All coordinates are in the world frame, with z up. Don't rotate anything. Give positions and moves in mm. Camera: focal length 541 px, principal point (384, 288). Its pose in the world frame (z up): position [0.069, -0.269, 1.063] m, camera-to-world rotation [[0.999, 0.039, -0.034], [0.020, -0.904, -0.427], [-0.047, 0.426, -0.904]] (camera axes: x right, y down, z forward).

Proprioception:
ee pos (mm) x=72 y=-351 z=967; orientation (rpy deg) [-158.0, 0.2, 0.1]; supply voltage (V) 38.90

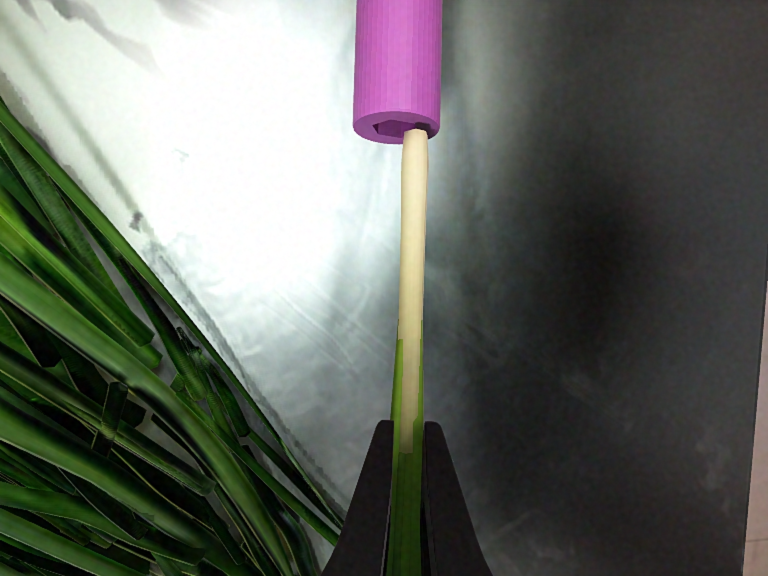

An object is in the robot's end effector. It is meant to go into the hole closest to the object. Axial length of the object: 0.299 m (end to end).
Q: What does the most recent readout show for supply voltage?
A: 38.90 V
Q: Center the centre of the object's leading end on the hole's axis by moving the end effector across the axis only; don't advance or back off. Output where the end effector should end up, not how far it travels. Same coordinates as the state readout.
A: x=67 y=-354 z=963
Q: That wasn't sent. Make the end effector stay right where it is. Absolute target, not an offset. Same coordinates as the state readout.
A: x=72 y=-351 z=967
